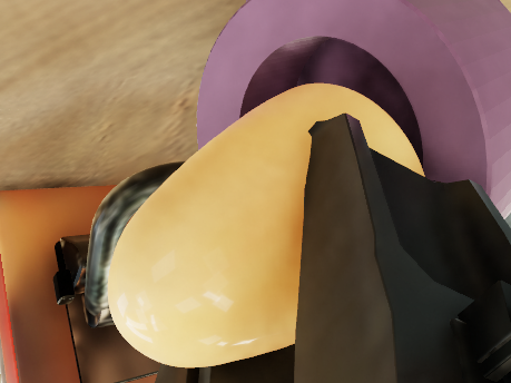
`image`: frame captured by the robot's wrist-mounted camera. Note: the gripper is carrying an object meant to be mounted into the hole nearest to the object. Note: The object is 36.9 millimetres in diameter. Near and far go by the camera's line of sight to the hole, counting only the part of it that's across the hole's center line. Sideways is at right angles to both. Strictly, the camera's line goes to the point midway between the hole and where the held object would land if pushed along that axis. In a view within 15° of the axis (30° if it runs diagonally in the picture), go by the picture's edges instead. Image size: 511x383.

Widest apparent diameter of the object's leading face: 221 px
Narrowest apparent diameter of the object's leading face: 172 px
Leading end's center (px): (335,189)
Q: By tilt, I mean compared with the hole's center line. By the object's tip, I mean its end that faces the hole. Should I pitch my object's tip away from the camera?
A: Yes.
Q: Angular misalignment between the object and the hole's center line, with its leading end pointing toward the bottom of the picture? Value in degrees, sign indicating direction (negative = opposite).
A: 0
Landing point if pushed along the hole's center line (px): (340,186)
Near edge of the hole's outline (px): (408,98)
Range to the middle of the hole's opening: 12.1 cm
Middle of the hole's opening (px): (323,143)
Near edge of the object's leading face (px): (418,149)
